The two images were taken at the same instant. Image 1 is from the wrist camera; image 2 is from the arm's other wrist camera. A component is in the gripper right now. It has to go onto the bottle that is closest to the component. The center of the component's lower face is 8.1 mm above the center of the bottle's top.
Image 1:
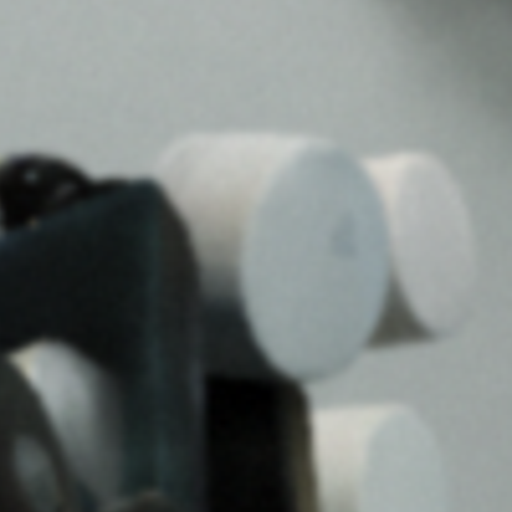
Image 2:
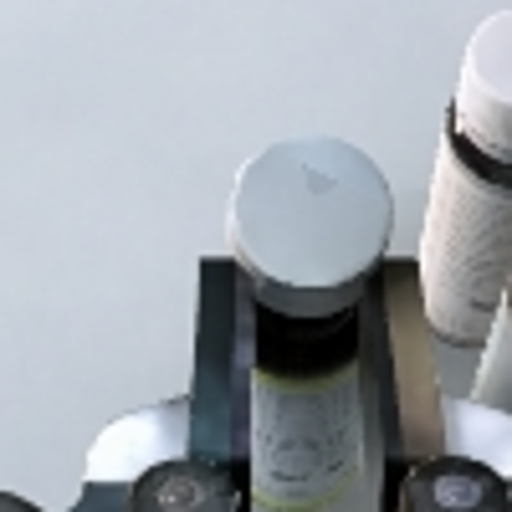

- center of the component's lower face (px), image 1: (202, 251)
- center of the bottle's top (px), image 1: (127, 262)
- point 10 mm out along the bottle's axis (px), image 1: (217, 249)
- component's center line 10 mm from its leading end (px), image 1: (287, 258)
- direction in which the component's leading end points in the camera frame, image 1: [-0.75, 0.01, 0.67]
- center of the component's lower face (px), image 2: (306, 241)
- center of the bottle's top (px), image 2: (303, 273)
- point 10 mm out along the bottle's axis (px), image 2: (305, 236)
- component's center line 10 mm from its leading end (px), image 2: (310, 217)
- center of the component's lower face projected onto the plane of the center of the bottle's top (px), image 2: (305, 270)
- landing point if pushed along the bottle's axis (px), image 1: (129, 262)

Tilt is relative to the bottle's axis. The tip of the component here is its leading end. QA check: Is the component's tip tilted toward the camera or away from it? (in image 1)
The tip is tilted 9° away from the camera.

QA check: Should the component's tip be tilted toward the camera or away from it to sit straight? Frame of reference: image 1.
The tip should be tilted 9° toward the camera.

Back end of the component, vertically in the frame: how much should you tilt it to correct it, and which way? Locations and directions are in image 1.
10°, up

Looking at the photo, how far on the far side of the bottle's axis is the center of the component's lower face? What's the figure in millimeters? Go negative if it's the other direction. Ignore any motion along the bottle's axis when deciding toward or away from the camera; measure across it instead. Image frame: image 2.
0.4
